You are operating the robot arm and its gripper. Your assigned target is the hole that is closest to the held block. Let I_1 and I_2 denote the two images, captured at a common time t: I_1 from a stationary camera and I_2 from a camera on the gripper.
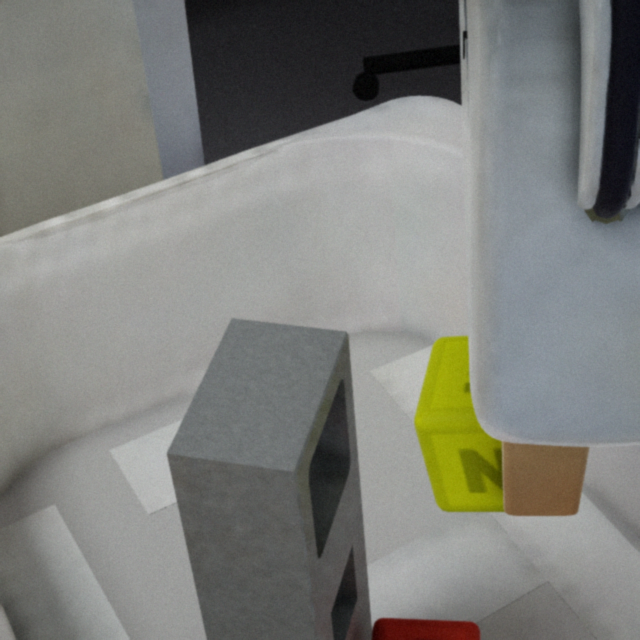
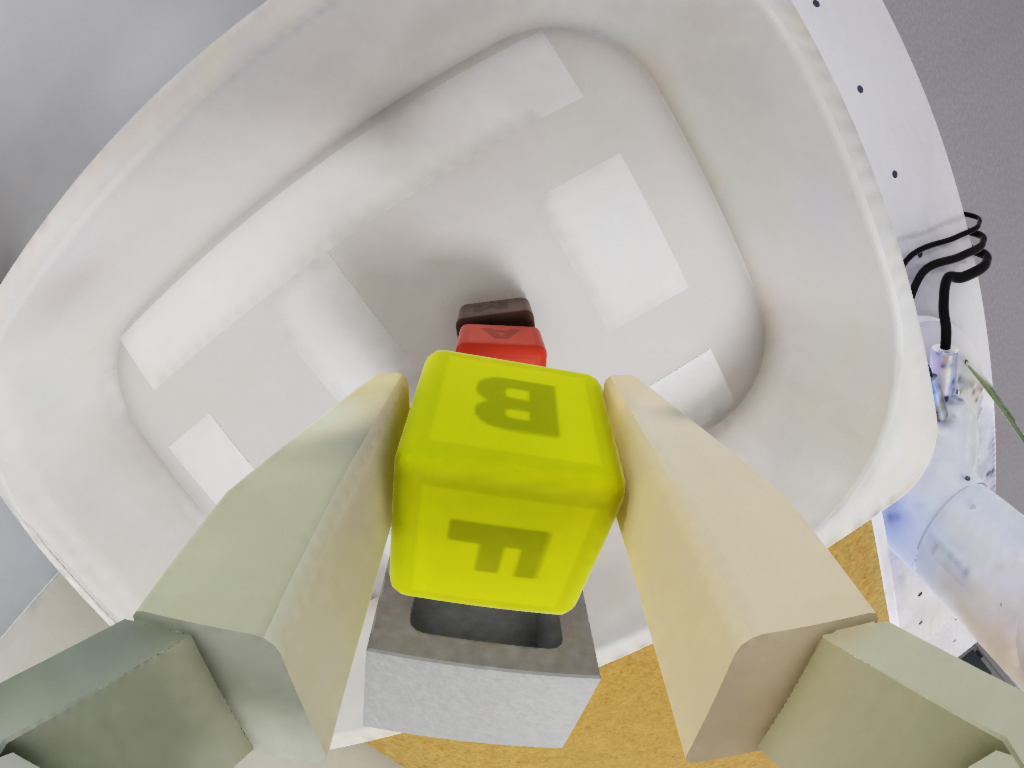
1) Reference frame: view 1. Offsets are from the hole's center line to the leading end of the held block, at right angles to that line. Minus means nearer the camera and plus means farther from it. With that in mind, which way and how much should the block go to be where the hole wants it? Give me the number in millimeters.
+8.3 mm
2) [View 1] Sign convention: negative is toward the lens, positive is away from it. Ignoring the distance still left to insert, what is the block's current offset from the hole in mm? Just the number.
-8.3
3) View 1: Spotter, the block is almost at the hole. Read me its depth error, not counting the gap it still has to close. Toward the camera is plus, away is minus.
+8.3 mm
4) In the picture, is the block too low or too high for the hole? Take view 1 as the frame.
It's too high in the picture.
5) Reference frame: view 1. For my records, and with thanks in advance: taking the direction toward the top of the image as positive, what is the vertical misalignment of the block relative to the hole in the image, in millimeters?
+15.4 mm
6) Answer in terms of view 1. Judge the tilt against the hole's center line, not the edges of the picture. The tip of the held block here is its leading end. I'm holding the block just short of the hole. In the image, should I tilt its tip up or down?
Up
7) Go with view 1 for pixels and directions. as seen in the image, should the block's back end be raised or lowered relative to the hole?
it should be lowered.
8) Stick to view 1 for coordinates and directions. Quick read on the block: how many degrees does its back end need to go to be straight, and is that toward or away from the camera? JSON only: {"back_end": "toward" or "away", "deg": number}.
{"back_end": "away", "deg": 7}
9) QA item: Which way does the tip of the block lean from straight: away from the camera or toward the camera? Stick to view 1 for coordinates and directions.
The tip leans 7° away from the camera.
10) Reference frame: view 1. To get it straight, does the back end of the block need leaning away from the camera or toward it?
Away from the camera
